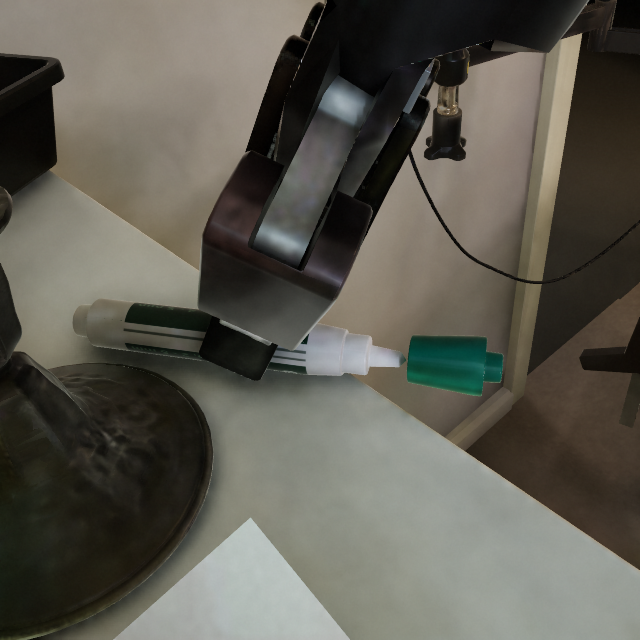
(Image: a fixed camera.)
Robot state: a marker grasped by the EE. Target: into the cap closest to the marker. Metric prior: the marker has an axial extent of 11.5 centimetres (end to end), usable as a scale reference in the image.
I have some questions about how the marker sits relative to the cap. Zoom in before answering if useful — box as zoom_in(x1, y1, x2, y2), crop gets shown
zoom_in(320, 300, 430, 410)
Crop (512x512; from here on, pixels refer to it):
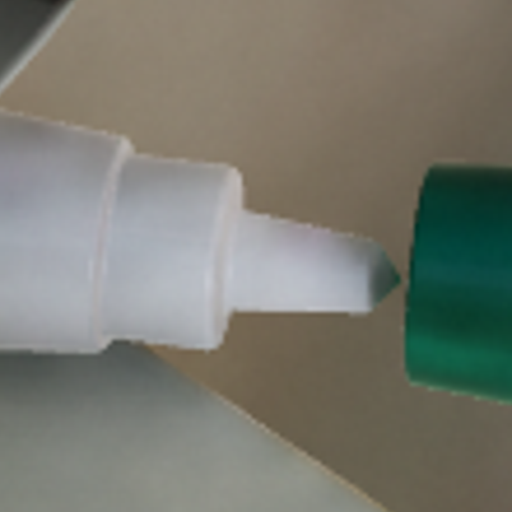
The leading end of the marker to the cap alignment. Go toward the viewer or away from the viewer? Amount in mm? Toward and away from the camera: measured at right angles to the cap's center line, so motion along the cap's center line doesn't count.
Hard to tell from this view: probably between 12 mm toward and 4 mm away. I'd look again from closer, or from another side.
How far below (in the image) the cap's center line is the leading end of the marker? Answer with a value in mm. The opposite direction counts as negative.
1
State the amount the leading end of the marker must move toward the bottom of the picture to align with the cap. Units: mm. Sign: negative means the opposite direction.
-1
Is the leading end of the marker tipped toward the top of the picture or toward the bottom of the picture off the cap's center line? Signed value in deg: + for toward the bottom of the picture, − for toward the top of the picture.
1
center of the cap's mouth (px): (417, 272)
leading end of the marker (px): (402, 280)
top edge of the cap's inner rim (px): (427, 175)
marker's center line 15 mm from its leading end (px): (187, 253)
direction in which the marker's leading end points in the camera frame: [0.97, 0.11, -0.20]
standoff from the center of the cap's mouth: 1 mm
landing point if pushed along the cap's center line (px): (420, 282)
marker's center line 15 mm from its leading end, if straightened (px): (187, 257)
